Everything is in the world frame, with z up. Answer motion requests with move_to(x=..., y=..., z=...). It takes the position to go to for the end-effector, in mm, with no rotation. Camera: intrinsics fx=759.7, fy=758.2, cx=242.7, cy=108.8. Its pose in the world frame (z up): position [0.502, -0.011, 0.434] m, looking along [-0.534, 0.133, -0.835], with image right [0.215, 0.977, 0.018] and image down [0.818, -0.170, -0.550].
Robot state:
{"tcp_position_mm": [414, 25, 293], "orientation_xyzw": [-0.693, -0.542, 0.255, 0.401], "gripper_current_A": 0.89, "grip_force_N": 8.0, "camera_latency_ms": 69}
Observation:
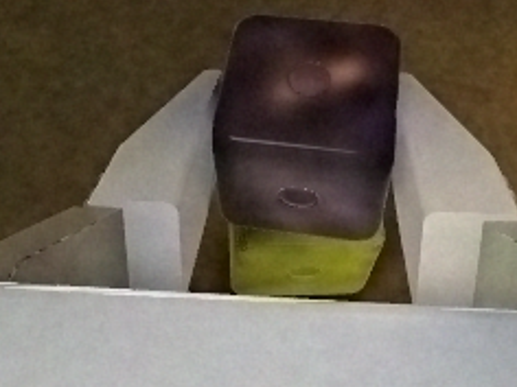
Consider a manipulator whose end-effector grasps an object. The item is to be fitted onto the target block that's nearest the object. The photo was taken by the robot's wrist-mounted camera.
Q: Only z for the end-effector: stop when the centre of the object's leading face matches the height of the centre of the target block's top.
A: move_to(x=414, y=25, z=291)
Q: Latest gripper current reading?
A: 0.89 A
